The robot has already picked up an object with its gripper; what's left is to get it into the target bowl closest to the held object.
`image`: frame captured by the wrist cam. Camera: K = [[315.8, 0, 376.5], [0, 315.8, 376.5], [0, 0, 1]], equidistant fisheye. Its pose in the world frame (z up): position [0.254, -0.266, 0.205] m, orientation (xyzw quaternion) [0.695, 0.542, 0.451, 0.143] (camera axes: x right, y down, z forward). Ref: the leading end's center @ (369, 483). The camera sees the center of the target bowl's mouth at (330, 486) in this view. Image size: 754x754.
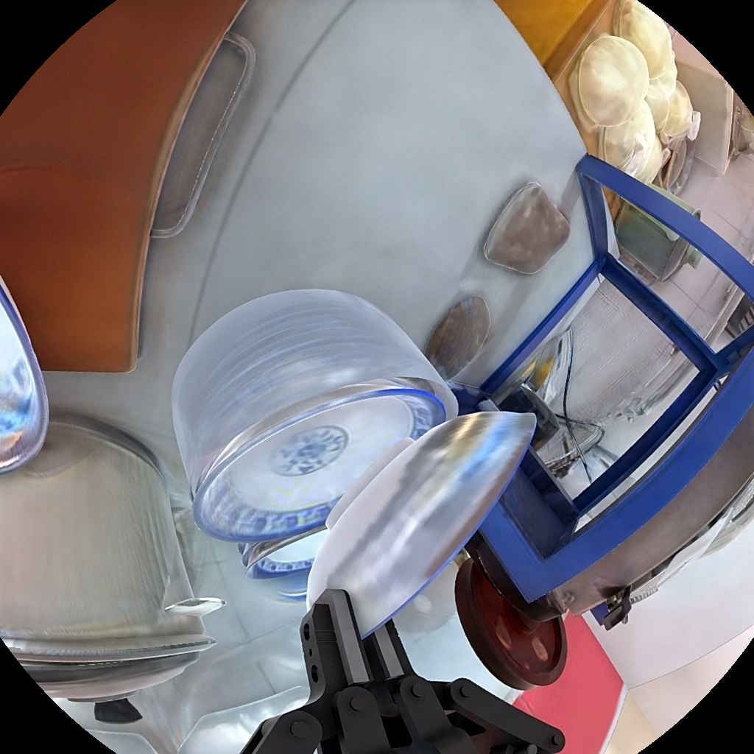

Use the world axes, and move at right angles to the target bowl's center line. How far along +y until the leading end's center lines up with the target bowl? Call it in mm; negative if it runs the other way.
-20.6
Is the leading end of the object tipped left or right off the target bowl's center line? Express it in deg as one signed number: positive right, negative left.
-18
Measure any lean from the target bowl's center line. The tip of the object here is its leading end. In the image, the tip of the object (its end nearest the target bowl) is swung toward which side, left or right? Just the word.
left
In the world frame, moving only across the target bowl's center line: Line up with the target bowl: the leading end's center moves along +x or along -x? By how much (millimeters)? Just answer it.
22.6 mm +x
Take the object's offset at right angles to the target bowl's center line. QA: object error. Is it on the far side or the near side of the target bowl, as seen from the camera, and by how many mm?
Near side, 21.0 mm
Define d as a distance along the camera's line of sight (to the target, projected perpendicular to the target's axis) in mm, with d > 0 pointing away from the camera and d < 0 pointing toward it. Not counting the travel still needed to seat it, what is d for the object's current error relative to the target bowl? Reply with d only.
-21.0
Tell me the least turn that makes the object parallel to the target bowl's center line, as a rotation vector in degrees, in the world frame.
[19, -5, 0]
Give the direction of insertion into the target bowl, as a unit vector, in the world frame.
[0.00, 0.00, -1.00]
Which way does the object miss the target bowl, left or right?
right
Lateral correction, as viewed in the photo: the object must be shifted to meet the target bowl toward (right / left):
Left
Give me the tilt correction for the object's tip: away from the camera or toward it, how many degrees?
Away from the camera, 7°
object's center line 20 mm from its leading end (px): (395, 506)
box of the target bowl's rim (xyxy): [202, 396, 440, 539]
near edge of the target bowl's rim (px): (290, 426)
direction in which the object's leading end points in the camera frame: [-0.73, -0.58, 0.36]
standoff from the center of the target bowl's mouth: 17.3 mm
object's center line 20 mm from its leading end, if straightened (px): (386, 512)
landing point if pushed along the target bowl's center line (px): (356, 459)
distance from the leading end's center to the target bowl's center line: 30.6 mm
